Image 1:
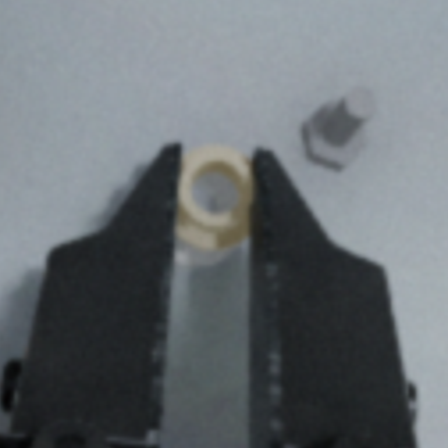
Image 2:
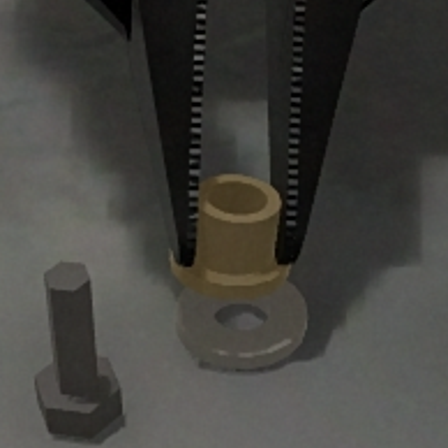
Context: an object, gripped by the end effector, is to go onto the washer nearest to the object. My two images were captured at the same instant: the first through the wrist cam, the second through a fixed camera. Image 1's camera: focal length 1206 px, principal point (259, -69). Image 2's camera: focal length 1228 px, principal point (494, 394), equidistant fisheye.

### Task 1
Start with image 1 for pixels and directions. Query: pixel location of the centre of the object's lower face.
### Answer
(213, 198)

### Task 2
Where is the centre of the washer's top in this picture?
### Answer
(196, 207)

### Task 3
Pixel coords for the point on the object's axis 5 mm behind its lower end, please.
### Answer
(215, 192)

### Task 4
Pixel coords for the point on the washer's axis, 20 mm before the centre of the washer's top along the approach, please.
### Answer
(214, 172)

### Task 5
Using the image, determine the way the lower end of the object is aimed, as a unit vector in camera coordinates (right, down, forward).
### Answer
[-0.08, 0.36, 0.93]

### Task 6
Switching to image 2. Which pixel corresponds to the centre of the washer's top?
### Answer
(241, 310)

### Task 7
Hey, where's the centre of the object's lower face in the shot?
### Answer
(229, 264)

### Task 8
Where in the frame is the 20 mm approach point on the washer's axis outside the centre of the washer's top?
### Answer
(247, 172)

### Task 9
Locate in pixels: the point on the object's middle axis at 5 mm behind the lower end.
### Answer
(233, 227)

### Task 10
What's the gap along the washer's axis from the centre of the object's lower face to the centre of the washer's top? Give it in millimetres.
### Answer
7 mm

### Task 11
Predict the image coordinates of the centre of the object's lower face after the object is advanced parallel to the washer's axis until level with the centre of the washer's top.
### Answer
(228, 309)

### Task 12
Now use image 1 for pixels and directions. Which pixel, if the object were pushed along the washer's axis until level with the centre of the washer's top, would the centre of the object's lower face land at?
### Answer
(207, 209)

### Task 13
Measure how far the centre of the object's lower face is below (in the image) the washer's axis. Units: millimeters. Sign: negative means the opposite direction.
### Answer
0

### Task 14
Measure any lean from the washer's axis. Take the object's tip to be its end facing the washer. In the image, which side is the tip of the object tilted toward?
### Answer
Right

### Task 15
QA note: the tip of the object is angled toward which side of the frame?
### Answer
Right
